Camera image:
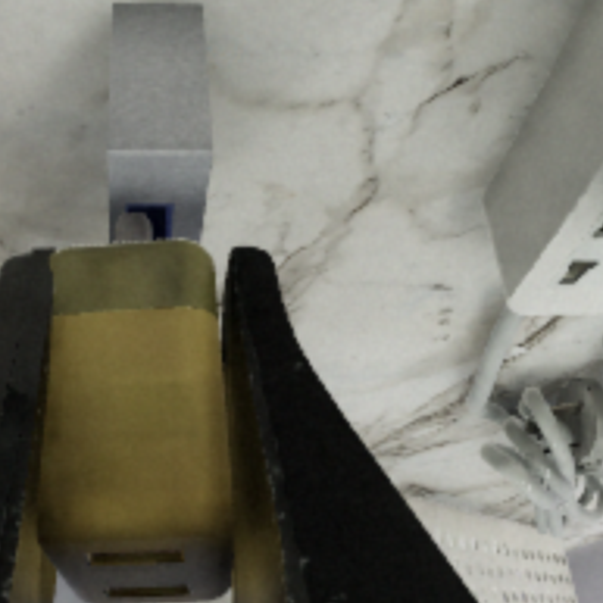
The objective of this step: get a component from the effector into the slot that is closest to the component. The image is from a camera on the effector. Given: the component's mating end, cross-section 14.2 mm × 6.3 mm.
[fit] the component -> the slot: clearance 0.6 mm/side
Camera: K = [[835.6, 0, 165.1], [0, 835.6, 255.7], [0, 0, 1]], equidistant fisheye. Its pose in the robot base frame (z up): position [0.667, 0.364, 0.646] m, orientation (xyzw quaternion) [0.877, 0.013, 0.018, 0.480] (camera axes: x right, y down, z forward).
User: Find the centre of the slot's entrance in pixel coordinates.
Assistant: [148, 232]
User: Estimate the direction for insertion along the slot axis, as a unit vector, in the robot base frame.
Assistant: [0.00, 0.00, -1.00]
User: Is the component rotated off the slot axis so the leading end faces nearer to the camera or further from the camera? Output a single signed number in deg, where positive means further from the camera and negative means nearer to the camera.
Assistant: 5
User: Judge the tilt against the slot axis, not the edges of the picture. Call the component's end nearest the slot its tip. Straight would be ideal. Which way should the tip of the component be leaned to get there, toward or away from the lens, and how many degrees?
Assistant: Toward the lens, 5°
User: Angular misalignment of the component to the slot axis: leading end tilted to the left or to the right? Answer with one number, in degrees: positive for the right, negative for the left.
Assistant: 0
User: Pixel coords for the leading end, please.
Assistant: [136, 237]
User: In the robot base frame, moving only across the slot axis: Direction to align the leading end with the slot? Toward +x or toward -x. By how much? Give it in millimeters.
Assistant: +x, 2 mm
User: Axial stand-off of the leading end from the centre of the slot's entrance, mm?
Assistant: 1 mm
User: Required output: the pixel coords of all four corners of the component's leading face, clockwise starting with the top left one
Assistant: [117, 213], [147, 210], [155, 260], [126, 262]
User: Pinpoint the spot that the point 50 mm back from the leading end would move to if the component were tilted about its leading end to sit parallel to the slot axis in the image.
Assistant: [138, 508]
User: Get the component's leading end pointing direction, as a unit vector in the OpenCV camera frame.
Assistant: [-0.03, -0.79, 0.61]
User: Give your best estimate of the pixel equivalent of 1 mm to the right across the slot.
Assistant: 5.5
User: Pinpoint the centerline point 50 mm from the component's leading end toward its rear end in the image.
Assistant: [140, 499]
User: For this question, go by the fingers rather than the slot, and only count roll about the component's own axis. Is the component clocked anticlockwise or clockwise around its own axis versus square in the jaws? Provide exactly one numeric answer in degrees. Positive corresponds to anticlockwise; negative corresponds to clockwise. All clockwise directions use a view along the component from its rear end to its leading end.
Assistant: 6
